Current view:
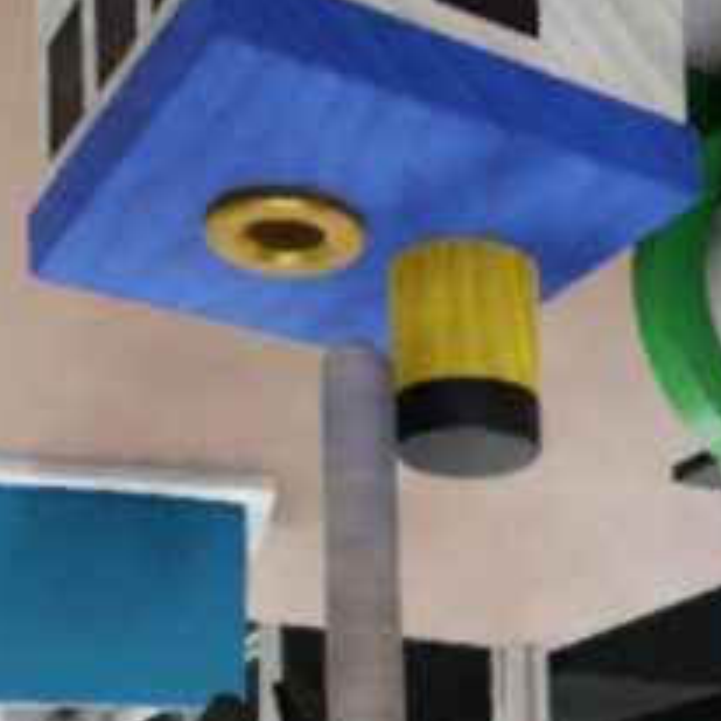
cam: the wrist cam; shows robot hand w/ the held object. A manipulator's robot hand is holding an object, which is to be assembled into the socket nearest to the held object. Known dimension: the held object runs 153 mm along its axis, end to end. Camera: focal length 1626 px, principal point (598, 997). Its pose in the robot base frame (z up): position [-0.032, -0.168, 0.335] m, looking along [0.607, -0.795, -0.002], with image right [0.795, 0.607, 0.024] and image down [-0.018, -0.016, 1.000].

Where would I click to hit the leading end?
(356, 349)
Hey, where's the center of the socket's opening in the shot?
(285, 242)
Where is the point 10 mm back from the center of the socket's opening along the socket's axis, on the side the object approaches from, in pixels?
(288, 336)
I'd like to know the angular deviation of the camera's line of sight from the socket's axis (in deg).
65
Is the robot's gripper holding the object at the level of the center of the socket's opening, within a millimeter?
No
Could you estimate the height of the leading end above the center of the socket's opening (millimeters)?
10
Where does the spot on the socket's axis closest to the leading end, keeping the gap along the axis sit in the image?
(288, 334)
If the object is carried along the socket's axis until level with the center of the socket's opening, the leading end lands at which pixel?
(354, 260)
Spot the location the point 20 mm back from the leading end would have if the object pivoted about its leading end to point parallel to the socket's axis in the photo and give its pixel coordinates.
(360, 532)
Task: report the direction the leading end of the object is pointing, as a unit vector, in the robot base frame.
[0.08, -0.15, -0.99]
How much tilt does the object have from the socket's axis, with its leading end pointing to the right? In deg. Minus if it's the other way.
0
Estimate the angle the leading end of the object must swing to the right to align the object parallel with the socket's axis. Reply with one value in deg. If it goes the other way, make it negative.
0
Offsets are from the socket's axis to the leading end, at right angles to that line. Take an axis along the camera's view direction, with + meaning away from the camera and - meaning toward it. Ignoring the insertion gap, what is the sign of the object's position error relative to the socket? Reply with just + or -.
+
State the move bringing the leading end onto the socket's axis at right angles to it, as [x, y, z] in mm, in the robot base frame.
[-8.0, -0.5, 0.0]
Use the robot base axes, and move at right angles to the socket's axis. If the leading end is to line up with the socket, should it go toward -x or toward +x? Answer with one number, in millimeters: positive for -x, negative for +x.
8
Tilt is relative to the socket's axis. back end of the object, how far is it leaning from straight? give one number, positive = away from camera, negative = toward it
-10°
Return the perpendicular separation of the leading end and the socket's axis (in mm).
8
